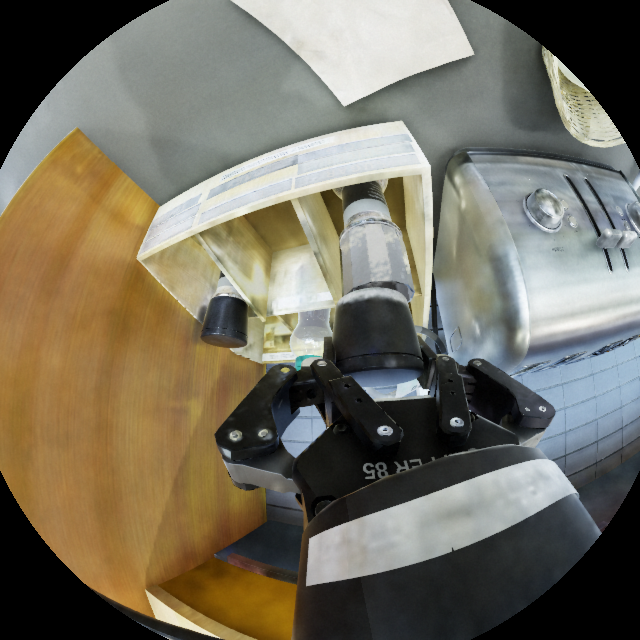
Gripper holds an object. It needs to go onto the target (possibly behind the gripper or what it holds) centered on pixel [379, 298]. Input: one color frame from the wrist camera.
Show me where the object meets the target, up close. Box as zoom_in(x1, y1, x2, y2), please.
zoom_in(290, 250, 450, 410)
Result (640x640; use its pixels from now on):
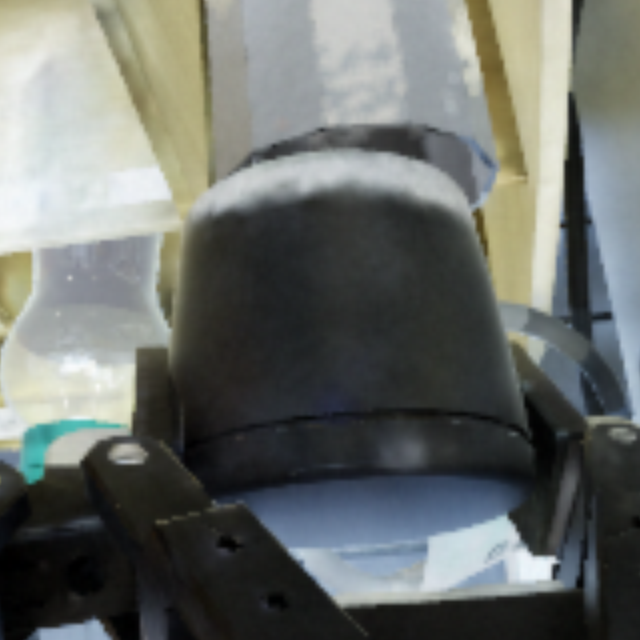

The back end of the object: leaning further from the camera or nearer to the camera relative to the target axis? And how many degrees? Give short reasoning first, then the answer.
If it were straight, the object would be seen about 66° from end-on
It's seen about 62° from end-on
Its back end leans 66 - 62 = 4° nearer to the camera, so its leading end points further from the camera
Answer: 4° nearer
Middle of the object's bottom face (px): (325, 224)
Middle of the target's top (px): (357, 194)
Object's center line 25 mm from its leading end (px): (336, 359)
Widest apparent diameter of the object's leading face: 286 px
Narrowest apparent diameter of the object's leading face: 136 px
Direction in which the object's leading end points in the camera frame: [0.02, -0.91, 0.42]
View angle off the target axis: 64°
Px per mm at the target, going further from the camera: 2.5
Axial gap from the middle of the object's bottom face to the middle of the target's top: 3.5 mm
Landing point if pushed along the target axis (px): (324, 205)
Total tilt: 3°
